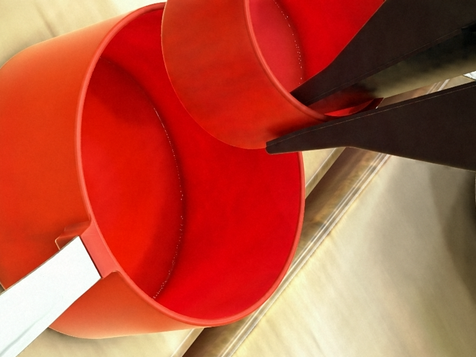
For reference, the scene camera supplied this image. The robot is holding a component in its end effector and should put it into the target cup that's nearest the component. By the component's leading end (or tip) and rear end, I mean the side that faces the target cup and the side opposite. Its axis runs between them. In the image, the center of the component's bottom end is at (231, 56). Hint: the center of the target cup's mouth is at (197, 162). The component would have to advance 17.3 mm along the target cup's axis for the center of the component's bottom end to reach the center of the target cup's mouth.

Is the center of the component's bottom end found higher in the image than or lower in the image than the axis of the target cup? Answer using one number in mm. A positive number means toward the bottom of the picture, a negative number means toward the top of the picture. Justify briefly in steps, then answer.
Leading end at (231, 56), target cup at (197, 162)
Gap along the axis ≈ 17.3 mm
Pushed straight in, it lands at (184, 69)
Its miss has a component of 93.7 px toward the top of the picture
Scale that way ≈ 3.75 px/mm
Offset = 93.7 / 3.75 = 25.0 mm
So: -25.0

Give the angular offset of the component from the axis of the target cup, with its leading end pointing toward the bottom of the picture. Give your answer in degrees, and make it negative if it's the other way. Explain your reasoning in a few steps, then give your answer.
Leading end at (231, 56)
30 mm back along its center line: (309, 25)
If it were straight, that would be at (318, 32)
The difference has a component of 8.0 px toward the top of the picture
At about 4.01 px/mm, that's 8.0 / 4.01 = 2.0 mm
Its rear end leans asin(2.0 / 30) = 4° that way, so its leading end points toward the bottom of the picture
So: +4

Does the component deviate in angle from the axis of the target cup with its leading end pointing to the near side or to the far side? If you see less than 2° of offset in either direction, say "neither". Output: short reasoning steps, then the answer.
If it were straight, the component would be seen about 49° from end-on
It's seen about 45° from end-on
Its rear end leans 49 - 45 = 4° to the near side, so its leading end points to the far side
So: far side
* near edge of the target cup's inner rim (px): (87, 193)
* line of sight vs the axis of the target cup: 47°
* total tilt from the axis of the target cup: 6°
